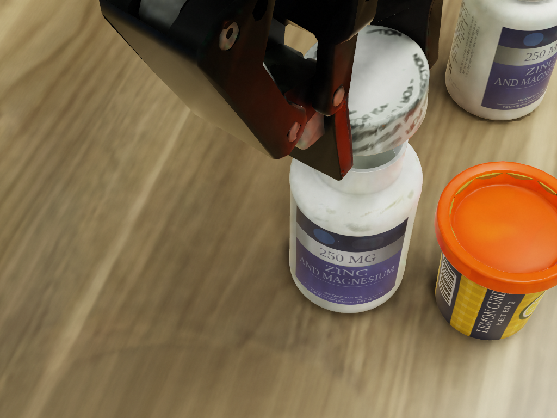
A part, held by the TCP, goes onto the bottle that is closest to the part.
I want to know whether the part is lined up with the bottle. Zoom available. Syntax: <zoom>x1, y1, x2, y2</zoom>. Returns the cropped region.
<zoom>250, 20, 460, 230</zoom>
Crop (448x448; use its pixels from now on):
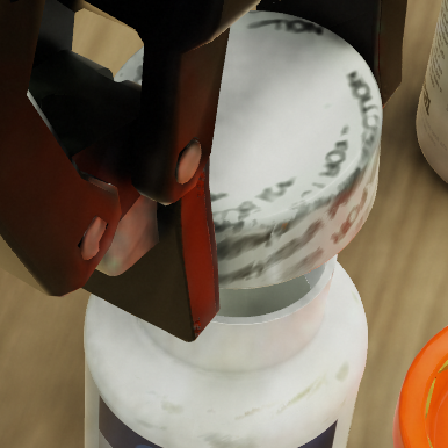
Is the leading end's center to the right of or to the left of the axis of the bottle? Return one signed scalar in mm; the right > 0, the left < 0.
0.3
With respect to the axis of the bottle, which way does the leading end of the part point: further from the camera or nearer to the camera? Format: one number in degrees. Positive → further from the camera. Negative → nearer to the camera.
3
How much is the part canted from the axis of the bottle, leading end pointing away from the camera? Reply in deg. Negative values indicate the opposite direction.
3
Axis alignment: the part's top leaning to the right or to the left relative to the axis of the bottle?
left
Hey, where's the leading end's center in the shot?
x=242, y=188
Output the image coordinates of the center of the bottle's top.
x=234, y=242
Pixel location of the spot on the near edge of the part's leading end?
x=232, y=295
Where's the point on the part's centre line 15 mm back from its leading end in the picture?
x=236, y=120
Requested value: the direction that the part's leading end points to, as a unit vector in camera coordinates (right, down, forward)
[0.14, 0.54, 0.83]
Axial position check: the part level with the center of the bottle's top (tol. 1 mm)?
no
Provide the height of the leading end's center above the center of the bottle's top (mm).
12.3 mm
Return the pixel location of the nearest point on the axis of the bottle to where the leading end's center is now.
x=240, y=188
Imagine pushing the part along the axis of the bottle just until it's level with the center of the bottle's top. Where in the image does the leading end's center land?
x=236, y=242
